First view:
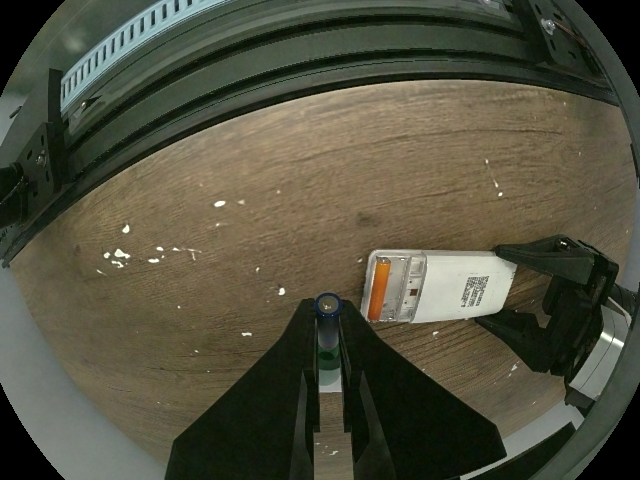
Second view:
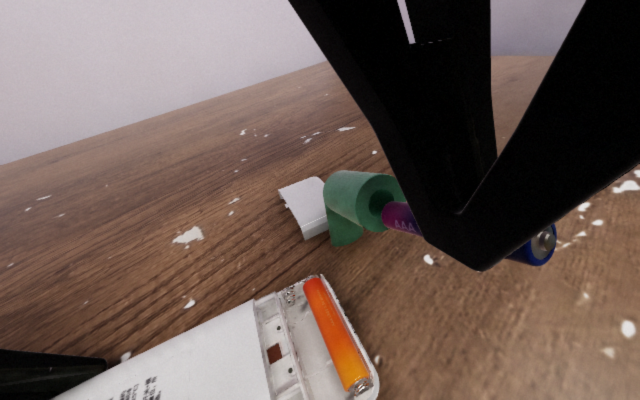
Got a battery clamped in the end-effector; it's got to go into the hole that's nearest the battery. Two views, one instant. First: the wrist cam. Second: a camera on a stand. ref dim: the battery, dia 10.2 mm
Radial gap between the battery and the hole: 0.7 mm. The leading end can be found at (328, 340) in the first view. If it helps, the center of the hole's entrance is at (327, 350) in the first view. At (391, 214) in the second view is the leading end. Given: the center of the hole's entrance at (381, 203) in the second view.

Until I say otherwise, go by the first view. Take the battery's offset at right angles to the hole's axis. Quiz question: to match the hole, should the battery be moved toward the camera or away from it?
Toward it
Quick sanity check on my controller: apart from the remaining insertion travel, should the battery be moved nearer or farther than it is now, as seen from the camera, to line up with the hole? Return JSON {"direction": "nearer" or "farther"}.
{"direction": "nearer"}
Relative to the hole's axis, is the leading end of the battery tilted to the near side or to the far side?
far side
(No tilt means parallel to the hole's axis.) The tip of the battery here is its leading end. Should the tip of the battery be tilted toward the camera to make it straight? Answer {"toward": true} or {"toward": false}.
{"toward": true}
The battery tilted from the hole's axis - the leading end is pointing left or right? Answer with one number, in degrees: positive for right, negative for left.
3.2
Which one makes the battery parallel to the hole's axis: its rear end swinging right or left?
right
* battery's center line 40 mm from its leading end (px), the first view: (328, 308)
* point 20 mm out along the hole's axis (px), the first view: (330, 335)
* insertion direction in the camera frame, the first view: [-0.04, 0.73, 0.68]
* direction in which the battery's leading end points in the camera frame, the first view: [0.03, 0.67, 0.75]
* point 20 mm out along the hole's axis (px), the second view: (419, 215)
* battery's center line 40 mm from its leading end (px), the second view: (520, 236)
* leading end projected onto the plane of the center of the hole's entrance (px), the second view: (383, 211)
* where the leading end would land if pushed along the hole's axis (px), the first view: (327, 344)
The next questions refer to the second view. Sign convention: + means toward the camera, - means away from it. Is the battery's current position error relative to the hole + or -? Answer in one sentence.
The error is -.
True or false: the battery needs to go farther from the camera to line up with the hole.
False
